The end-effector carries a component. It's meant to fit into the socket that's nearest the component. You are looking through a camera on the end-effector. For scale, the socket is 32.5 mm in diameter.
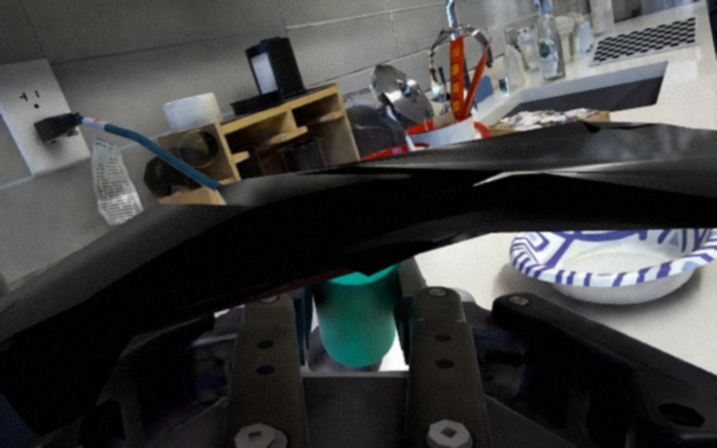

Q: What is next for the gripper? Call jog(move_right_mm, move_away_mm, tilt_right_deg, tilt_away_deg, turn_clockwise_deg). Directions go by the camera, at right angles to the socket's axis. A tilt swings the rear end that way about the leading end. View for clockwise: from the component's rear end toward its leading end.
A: jog(-4.3, -2.8, 6, 0, 0)
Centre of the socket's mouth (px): (344, 350)
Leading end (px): (358, 331)
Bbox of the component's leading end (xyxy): [321, 298, 395, 367]
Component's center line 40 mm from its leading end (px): (354, 278)
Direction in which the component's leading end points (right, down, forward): [0.03, 0.62, 0.78]
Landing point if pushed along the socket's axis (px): (355, 346)
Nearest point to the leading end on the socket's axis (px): (346, 336)
